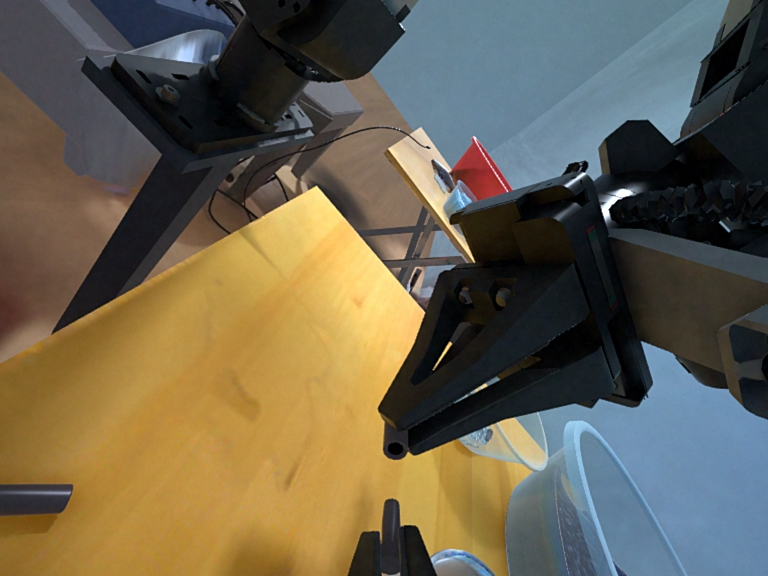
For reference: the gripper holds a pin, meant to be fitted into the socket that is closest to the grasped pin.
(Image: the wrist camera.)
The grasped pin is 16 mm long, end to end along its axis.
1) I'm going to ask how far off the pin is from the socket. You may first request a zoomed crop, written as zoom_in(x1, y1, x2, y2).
zoom_in(310, 376, 510, 576)
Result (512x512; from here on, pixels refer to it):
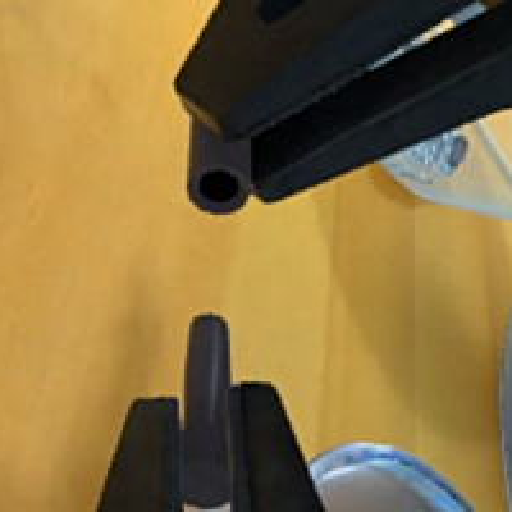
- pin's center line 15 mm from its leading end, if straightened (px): (205, 474)
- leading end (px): (209, 328)
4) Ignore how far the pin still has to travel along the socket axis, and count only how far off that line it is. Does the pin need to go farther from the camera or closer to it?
Closer to the camera, by 3.2 mm.
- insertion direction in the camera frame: [0.05, -0.30, 0.95]
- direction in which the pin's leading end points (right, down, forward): [0.05, -0.31, 0.95]
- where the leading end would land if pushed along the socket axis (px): (212, 209)
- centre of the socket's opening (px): (218, 189)
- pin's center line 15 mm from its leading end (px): (204, 474)
